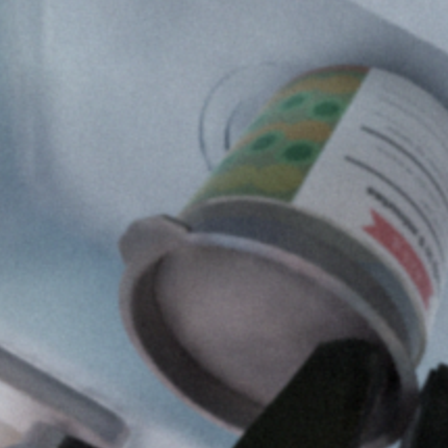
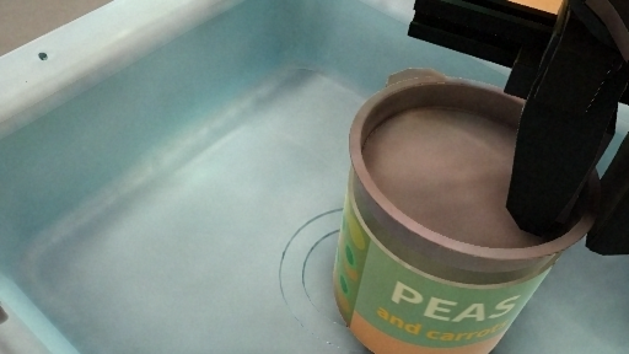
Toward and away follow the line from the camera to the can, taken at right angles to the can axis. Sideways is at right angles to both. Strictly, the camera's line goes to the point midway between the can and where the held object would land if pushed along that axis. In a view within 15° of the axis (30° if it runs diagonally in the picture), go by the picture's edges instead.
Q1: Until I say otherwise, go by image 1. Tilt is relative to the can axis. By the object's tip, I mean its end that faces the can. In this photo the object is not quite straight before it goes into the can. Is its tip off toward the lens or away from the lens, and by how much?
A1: Away from the lens, 4°

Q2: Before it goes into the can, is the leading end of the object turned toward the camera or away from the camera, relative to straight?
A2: away

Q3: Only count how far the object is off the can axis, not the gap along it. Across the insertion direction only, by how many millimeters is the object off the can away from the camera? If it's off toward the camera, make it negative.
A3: +0.8 mm

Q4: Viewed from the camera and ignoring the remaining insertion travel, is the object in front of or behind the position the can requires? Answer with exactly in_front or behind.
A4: behind

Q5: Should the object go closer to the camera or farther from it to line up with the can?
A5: Closer
